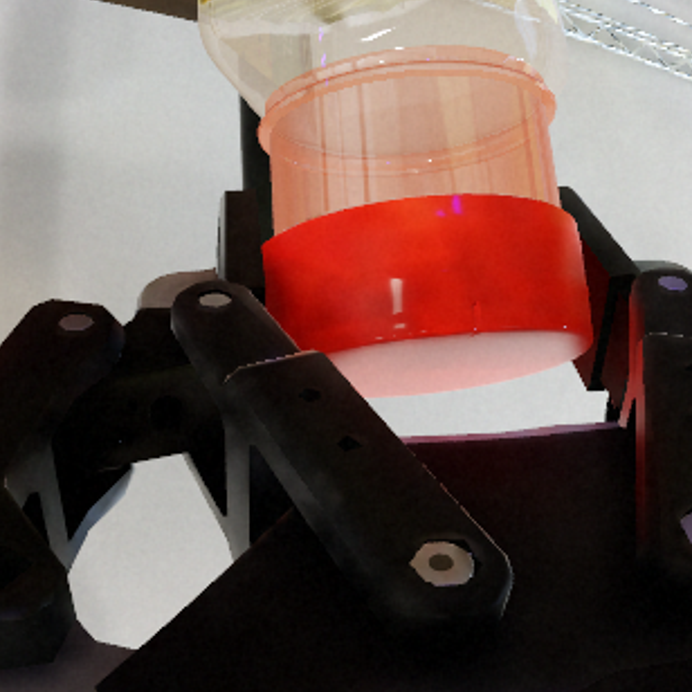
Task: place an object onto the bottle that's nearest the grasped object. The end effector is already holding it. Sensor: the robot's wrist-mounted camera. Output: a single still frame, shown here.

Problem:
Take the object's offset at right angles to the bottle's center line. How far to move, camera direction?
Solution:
2.1 mm toward the camera.
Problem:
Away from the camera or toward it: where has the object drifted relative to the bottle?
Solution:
Away from it
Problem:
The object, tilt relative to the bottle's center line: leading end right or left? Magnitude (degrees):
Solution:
1° left
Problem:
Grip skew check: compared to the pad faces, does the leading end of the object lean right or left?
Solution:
Left
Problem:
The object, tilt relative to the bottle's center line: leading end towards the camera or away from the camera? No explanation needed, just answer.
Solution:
Away
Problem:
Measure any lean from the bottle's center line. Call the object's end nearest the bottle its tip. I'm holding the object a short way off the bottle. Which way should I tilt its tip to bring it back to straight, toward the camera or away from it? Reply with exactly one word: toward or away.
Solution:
toward
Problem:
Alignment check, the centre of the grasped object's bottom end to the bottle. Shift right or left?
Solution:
Right
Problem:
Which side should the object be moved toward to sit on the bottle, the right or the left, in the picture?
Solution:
right
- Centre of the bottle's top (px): (408, 132)
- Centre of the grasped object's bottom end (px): (415, 254)
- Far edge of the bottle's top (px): (412, 177)
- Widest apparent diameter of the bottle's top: 299 px
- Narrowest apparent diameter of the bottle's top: 106 px
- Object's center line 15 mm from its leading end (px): (424, 340)
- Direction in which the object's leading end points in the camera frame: [-0.06, -0.90, 0.42]
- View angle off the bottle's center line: 70°
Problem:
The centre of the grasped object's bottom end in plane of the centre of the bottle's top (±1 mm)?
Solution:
No
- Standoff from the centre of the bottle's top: 21.0 mm
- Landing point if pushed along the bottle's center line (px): (404, 137)
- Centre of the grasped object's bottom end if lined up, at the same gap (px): (420, 250)
